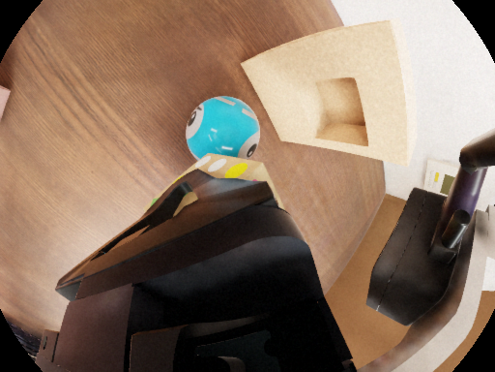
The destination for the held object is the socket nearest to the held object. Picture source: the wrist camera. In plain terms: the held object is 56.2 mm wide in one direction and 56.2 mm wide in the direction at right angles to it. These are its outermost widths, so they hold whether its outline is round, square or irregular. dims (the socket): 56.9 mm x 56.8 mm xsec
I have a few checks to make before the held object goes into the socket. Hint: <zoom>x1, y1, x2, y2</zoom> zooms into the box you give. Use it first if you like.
<zoom>190, 20, 460, 290</zoom>
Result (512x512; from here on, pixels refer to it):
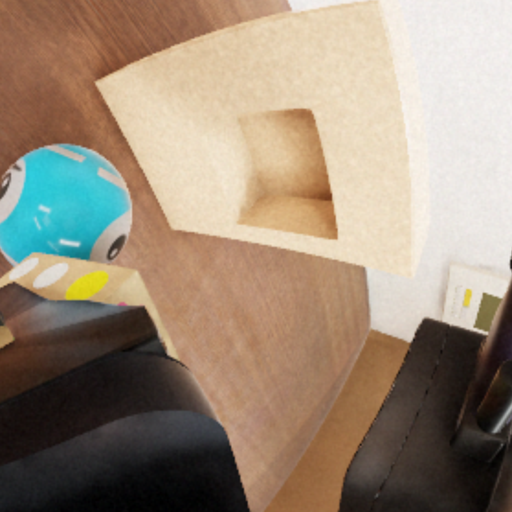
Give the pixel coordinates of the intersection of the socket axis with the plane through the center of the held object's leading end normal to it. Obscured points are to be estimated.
(119, 324)
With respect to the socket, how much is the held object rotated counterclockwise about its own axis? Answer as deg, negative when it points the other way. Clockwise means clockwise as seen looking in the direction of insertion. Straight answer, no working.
1
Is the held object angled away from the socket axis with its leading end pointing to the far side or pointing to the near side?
Far side
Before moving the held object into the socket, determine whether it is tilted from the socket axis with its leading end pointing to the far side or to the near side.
Far side
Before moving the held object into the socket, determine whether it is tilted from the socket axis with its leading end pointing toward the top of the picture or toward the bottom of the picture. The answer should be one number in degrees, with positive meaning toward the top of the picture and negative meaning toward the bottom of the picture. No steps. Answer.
0
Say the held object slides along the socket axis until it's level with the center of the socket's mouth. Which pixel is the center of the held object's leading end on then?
(261, 181)
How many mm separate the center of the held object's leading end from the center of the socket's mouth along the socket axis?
89 mm
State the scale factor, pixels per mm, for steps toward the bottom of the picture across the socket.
2.4
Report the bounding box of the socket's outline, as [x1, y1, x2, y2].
[193, 107, 339, 241]
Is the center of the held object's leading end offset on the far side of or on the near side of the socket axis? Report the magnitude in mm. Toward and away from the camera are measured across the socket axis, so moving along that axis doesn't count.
5 mm to the far side
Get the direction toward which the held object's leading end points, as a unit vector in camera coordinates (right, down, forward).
[0.68, -0.64, 0.35]
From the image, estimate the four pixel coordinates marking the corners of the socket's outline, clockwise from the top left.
(193, 119), (312, 107), (339, 241), (235, 224)
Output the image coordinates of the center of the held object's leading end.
(116, 326)
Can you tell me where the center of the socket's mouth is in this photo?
(267, 175)
